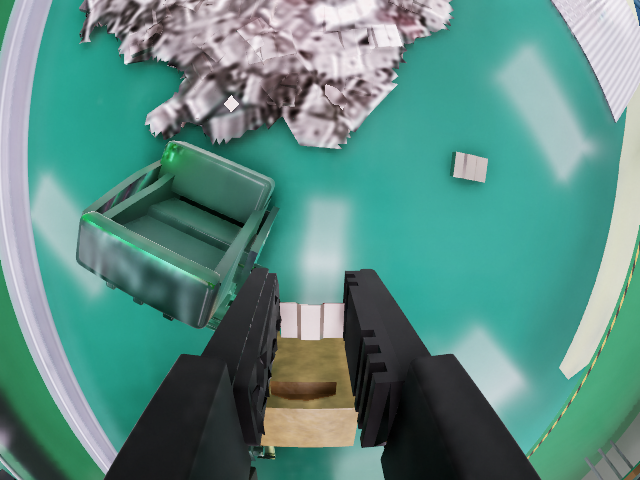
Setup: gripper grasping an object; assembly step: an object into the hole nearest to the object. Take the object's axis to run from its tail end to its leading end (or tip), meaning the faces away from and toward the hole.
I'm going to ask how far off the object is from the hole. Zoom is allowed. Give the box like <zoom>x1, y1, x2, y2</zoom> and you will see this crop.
<zoom>240, 280, 430, 470</zoom>
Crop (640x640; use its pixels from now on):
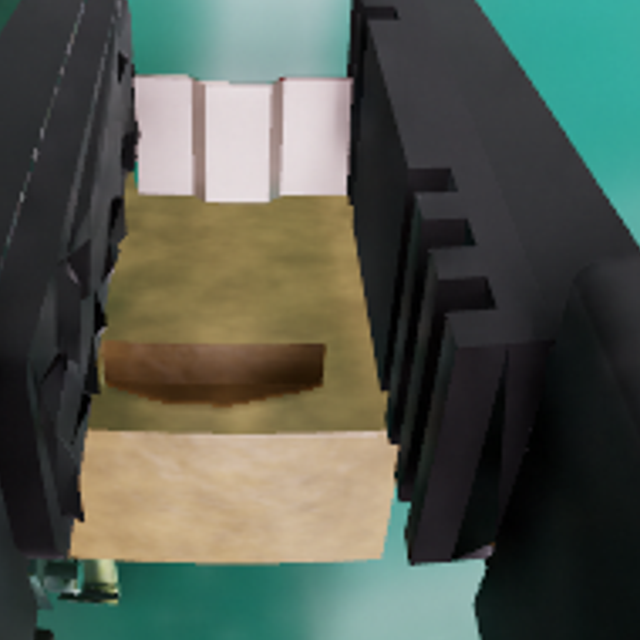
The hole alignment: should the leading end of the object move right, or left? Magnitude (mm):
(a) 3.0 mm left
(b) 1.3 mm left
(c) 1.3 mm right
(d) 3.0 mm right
a
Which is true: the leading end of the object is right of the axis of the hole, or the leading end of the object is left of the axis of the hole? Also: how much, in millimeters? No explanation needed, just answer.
3.0 mm right
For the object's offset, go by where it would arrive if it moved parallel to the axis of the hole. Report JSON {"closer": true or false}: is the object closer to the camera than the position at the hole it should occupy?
{"closer": true}
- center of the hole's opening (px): x=212, y=374
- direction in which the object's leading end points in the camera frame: [-0.02, 0.96, 0.28]
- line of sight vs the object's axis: 54 deg
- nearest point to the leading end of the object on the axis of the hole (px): x=209, y=136
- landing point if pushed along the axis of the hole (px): x=244, y=432
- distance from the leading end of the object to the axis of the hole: 8.4 mm
